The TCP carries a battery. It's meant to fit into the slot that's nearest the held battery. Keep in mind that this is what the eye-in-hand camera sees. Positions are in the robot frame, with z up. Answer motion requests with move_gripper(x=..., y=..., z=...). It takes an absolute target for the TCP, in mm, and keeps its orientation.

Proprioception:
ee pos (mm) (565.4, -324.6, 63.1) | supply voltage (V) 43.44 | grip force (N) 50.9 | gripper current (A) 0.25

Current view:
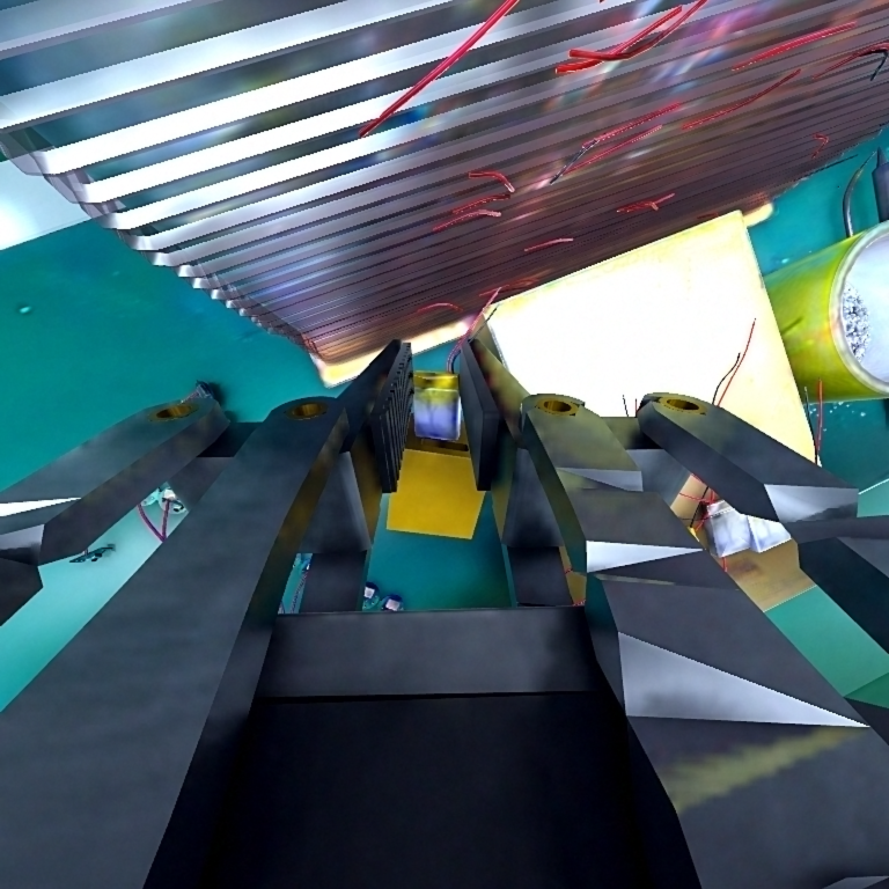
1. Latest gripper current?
0.25 A

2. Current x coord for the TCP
565.4 mm
